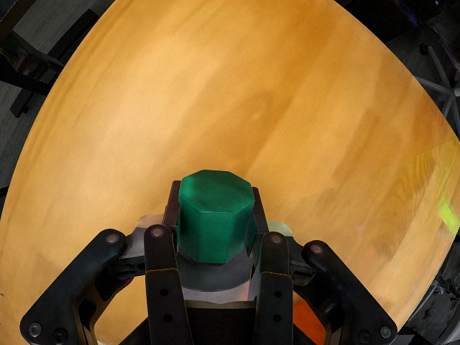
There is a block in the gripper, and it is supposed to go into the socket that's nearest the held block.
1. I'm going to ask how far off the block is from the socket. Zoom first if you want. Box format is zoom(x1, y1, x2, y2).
zoom(120, 150, 260, 290)
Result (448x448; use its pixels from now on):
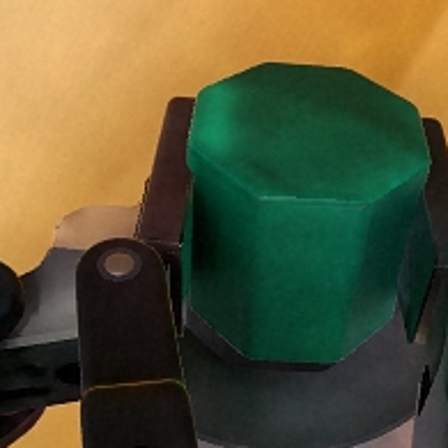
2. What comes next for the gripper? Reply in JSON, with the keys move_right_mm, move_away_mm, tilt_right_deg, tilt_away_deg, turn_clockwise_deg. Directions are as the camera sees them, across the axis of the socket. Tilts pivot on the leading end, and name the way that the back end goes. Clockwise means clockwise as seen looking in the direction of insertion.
{"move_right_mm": -2.2, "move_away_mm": 1.7, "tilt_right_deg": -1, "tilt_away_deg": 1, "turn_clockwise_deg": 0}
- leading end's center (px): [291, 285]
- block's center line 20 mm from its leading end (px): [300, 206]
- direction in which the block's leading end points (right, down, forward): [-0.13, 0.85, 0.50]
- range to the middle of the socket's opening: 15.0 cm
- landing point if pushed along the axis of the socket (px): [289, 299]
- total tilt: 1 deg
